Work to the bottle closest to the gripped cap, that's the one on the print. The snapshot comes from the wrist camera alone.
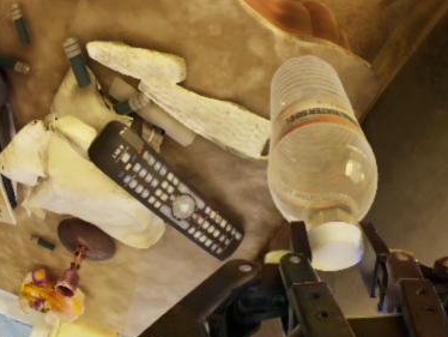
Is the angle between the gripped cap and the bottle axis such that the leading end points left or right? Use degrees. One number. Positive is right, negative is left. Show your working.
Leading end at [332, 238]
10 mm back along its center line: [334, 256]
If it were straight, that would be at [335, 254]
The difference has a component of 0.9 px left
At about 2.14 px/mm, that's 0.9 / 2.14 = 0.4 mm
Its rear end leans asin(0.4 / 10) = 2° that way, so its leading end points right
=> 2
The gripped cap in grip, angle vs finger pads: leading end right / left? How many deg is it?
0 degrees
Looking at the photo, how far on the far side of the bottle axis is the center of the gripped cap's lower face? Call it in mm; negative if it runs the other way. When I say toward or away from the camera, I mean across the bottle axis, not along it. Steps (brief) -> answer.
Leading end at [332, 238], bottle at [333, 235]
Gap along the axis ≈ 3.6 mm
Pushed straight on, it lands at [331, 233]
Its miss has a component of 2.2 px to the near side
Scale that way ≈ 1.37 px/mm
Offset = 2.2 / 1.37 = 1.6 mm
=> -1.6
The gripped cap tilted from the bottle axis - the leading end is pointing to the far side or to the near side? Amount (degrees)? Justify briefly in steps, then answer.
If it were straight, the gripped cap would be seen about 48° from end-on
It's seen about 59° from end-on
Its rear end leans 59 - 48 = 11° to the far side, so its leading end points to the near side
=> Near side, 11 degrees
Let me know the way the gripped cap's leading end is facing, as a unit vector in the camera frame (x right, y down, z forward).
[-0.02, -0.82, 0.57]
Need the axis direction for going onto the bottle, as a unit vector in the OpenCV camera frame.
[-0.02, -0.70, 0.71]
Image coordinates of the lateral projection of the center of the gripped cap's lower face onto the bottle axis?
[333, 240]
